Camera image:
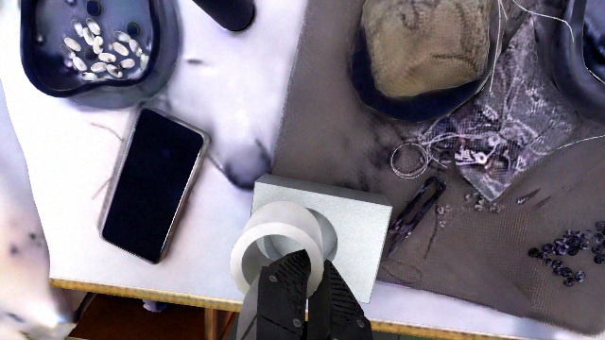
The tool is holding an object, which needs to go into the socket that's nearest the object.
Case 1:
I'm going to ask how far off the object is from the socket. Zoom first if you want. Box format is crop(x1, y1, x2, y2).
crop(200, 140, 380, 320)
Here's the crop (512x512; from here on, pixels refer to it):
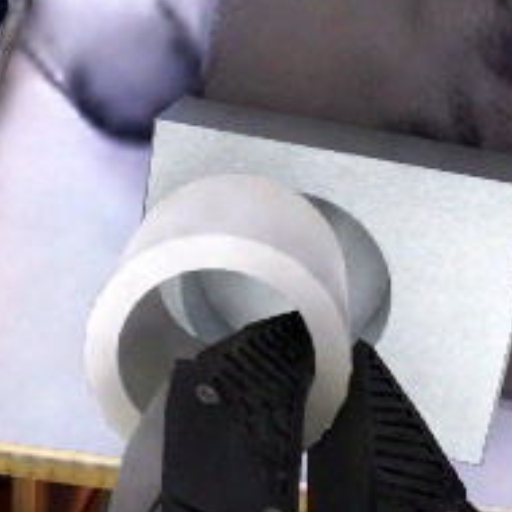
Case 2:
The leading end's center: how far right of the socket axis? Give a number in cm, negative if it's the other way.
-1.56
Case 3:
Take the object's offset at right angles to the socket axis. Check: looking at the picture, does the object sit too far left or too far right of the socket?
Too far left
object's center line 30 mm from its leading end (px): x=223, y=328
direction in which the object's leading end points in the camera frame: [0.04, -0.20, 0.98]
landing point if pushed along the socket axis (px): x=246, y=251
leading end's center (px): x=236, y=276
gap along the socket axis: 1.92 cm
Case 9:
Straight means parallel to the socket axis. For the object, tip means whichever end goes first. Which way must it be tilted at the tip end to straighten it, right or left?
right
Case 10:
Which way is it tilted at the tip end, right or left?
left
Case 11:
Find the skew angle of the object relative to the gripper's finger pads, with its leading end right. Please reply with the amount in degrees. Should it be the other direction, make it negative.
0
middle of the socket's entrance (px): x=285, y=291
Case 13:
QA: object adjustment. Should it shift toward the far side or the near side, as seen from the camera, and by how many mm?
Far side, 9.1 mm
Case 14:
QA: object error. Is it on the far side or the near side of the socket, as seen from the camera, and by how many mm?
Near side, 9.1 mm
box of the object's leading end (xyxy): [128, 173, 345, 374]
